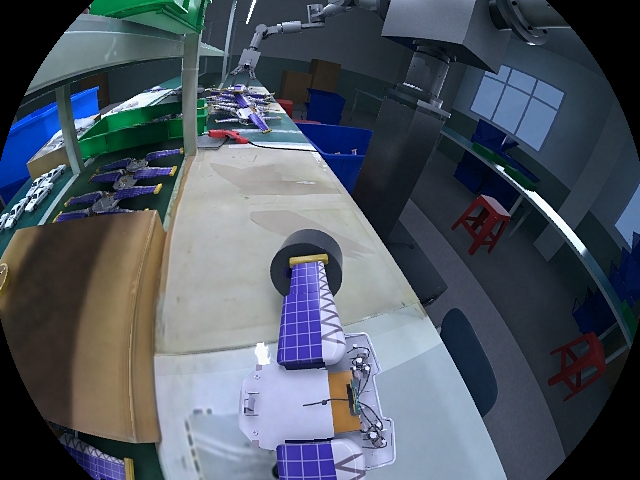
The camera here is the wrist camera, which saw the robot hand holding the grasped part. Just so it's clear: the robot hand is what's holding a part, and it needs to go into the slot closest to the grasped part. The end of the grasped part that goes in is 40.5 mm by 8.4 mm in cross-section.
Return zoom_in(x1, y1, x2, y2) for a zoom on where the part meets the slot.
zoom_in(220, 160, 400, 340)
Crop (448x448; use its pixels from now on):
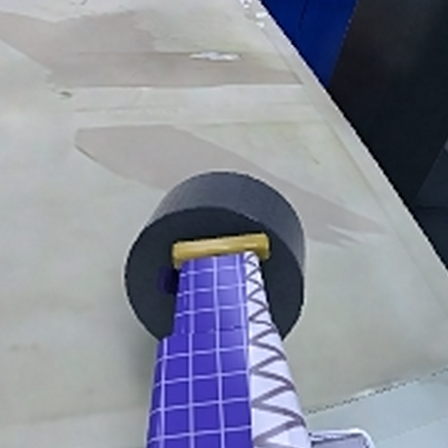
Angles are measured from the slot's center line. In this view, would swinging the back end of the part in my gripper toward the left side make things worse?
No
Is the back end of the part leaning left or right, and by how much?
Right, 14°
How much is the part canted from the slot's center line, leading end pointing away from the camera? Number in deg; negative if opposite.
-11
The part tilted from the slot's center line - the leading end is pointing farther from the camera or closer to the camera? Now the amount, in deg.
closer, 11 deg
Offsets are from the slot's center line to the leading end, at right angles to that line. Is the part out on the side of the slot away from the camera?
No
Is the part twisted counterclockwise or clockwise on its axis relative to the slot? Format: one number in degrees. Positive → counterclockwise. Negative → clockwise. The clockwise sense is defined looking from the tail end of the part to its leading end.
15
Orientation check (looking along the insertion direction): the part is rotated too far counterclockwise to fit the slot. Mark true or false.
True
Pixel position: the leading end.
[220, 243]
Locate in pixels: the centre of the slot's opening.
[212, 290]
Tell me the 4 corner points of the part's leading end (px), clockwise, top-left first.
[172, 241], [266, 231], [267, 245], [175, 255]
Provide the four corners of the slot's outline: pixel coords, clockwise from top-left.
[166, 267], [263, 289], [257, 313], [163, 292]
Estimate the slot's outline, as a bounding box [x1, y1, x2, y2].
[163, 267, 263, 313]
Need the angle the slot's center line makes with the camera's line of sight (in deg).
32 deg
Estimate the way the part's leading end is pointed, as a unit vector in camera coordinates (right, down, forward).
[-0.08, -0.58, 0.81]
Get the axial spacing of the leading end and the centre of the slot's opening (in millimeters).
7.4 mm
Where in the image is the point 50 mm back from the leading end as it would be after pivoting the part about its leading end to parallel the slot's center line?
[199, 305]
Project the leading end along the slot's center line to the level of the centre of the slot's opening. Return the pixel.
[222, 236]
